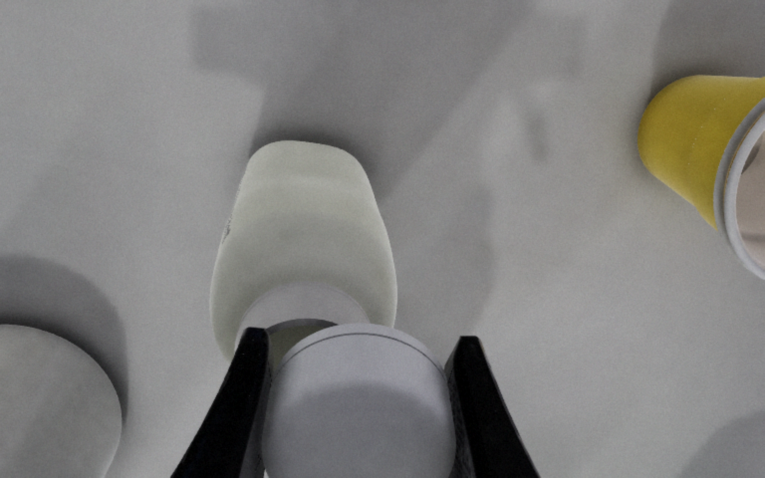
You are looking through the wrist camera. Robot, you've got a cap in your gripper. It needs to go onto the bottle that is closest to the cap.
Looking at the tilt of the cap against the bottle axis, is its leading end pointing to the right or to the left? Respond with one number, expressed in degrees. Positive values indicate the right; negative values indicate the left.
5.2
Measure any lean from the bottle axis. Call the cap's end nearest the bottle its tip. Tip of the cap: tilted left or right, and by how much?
Right by 5.2°
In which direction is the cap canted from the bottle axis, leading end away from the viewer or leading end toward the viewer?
toward
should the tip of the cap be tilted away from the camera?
yes
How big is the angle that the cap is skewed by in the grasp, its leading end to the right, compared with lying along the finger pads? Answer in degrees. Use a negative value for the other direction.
-0.2
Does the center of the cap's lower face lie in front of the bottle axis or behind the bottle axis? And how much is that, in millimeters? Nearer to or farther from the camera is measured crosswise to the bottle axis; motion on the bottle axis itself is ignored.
behind, 0.9 mm
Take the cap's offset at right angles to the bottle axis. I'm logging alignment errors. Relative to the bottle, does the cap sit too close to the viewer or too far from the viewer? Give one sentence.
It sits too far from the viewer.
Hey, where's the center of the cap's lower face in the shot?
(359, 398)
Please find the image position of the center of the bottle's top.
(305, 384)
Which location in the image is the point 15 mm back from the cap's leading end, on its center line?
(359, 447)
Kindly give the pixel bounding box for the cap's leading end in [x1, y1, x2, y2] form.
[269, 323, 448, 465]
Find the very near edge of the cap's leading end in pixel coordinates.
(354, 323)
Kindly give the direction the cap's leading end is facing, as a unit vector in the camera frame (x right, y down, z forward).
[-0.03, -0.44, 0.90]
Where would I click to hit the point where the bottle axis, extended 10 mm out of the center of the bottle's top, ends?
(306, 411)
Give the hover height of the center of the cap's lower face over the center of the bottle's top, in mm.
6.0 mm
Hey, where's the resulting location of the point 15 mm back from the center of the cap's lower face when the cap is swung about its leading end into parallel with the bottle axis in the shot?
(365, 441)
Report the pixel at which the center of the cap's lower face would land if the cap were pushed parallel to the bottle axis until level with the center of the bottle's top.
(357, 383)
